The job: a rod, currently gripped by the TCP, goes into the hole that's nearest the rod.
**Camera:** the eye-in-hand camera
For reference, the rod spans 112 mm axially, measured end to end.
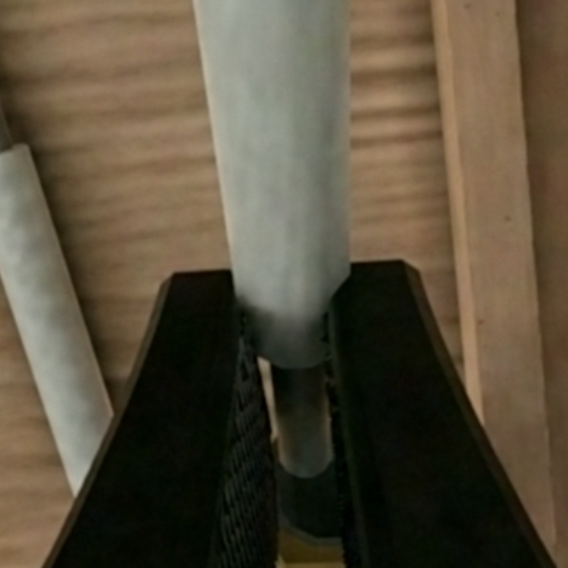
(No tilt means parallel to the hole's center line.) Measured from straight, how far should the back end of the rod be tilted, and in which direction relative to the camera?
6.0°, away from the camera

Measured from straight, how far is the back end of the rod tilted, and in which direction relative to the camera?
6.0°, toward the camera

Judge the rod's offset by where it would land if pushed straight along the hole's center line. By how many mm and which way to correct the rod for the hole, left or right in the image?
2.0 mm right

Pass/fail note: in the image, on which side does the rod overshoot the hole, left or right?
Left

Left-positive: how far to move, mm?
-2.0 mm
